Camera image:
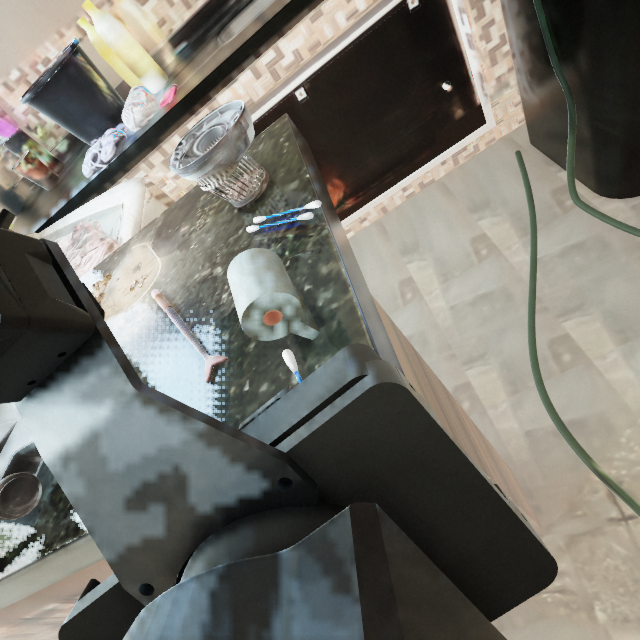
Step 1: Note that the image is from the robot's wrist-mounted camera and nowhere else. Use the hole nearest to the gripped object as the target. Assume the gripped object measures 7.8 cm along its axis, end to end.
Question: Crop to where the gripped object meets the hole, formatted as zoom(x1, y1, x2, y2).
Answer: zoom(200, 250, 340, 390)
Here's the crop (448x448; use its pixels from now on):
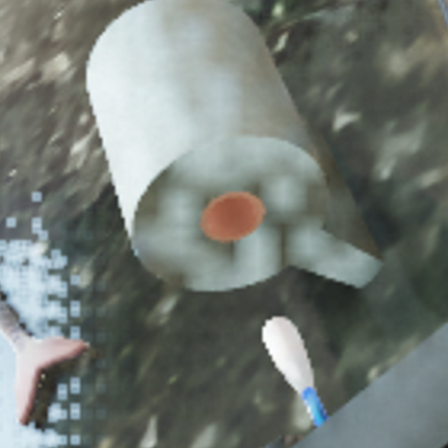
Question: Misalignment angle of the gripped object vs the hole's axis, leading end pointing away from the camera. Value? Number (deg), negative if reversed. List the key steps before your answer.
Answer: Leading end at (273, 322)
20 mm back along its center line: (315, 407)
If it were straight, that would be at (306, 410)
The difference has a component of 1.1 px away from the camera
At about 3.86 px/mm, that's 1.1 / 3.86 = 0.3 mm
Its rear end leans asin(0.3 / 20) = 1° that way, so its leading end points towards the camera
So: -1
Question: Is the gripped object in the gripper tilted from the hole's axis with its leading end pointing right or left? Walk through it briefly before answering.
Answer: Leading end at (273, 322)
20 mm back along its center line: (315, 407)
If it were straight, that would be at (306, 410)
The difference has a component of 9.1 px right
At about 6.32 px/mm, that's 9.1 / 6.32 = 1.4 mm
Its rear end leans asin(1.4 / 20) = 4° that way, so its leading end points left
So: left
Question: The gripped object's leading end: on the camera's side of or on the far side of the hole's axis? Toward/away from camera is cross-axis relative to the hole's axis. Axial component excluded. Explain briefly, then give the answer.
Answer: Leading end at (273, 322), hole at (232, 217)
Gap along the axis ≈ 29.7 mm
Pushed straight in, it lands at (232, 210)
Its miss has a component of 6.8 px towards the camera
Scale that way ≈ 3.93 px/mm
Offset = 6.8 / 3.93 = 1.7 mm
So: camera's side
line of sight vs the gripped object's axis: 49°
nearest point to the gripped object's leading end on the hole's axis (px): (274, 329)
